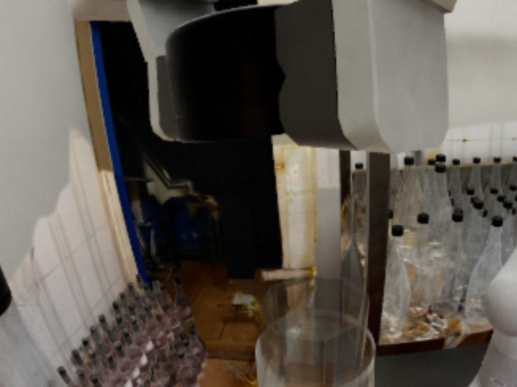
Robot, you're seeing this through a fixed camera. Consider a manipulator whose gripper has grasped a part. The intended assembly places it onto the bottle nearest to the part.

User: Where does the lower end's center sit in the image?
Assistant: (266, 126)
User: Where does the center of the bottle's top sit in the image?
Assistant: (314, 303)
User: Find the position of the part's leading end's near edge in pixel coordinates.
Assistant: (261, 137)
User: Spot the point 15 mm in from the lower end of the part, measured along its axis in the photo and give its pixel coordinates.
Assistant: (253, 38)
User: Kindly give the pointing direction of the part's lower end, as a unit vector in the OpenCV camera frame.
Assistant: [0.14, 0.96, 0.24]
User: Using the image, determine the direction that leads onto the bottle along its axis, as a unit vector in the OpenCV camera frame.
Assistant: [0.11, 0.95, 0.31]
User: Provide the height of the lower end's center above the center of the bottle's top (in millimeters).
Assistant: 38.2 mm
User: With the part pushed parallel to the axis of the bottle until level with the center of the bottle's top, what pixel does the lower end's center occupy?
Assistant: (282, 310)
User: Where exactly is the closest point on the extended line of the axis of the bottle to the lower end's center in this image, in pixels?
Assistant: (305, 121)
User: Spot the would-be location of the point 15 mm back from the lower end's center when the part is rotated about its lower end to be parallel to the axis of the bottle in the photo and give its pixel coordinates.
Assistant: (257, 37)
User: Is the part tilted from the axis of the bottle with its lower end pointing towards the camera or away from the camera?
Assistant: Towards
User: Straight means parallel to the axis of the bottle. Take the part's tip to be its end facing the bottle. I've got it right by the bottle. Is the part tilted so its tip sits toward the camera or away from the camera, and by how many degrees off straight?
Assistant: Tip toward the camera, 4°
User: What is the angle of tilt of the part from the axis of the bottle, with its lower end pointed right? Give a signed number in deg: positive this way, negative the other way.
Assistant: 2
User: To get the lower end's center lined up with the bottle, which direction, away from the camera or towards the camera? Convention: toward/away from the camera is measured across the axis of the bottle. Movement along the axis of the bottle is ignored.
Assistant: Away
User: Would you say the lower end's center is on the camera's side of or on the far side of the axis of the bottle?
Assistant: Camera's side
